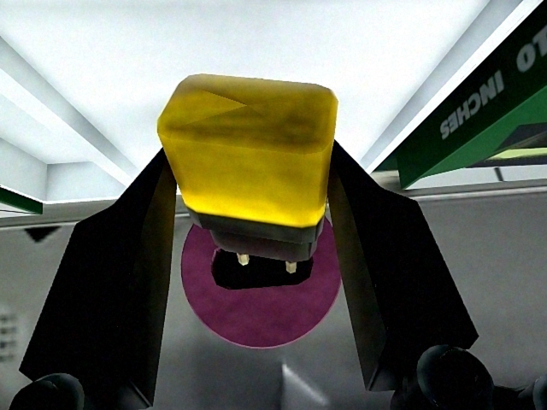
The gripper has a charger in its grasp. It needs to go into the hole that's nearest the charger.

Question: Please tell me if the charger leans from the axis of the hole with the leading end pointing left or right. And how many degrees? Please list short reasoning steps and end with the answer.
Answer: Leading end at (267, 266)
50 mm back along its center line: (257, 181)
If it were straight, that would be at (268, 257)
The difference has a component of 12.2 px left
At about 3.88 px/mm, that's 12.2 / 3.88 = 3.1 mm
Its back end leans asin(3.1 / 50) = 4° that way, so its leading end points right
Final answer: Right, 4°

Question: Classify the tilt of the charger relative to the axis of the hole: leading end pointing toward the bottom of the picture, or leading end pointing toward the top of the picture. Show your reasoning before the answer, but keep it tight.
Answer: Leading end at (267, 266)
50 mm back along its center line: (257, 181)
If it were straight, that would be at (268, 257)
The difference has a component of 78.9 px toward the top of the picture
At about 3.82 px/mm, that's 78.9 / 3.82 = 20.7 mm
Its back end leans asin(20.7 / 50) = 24° that way, so its leading end points toward the bottom of the picture
Final answer: Down

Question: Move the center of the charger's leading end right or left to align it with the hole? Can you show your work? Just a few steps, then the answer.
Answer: Leading end at (267, 266), hole at (262, 263)
Gap along the axis ≈ 2.6 mm
Pushed straight in, it lands at (267, 266)
Its miss has a component of 5.7 px right
Scale that way ≈ 2.62 px/mm
Offset = 5.7 / 2.62 = 2.2 mm
Final answer: Left

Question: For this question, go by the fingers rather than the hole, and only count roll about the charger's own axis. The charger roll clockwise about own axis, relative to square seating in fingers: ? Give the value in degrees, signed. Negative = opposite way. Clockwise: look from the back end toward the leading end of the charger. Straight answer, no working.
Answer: 16

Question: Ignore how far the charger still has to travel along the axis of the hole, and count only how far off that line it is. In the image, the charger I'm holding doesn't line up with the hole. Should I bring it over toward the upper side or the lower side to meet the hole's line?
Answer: upper

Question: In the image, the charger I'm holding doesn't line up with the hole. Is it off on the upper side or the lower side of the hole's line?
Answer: lower

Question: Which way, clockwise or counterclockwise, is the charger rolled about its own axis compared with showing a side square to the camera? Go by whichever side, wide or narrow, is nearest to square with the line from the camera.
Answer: Clockwise

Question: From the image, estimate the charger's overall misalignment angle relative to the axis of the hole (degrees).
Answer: 25°
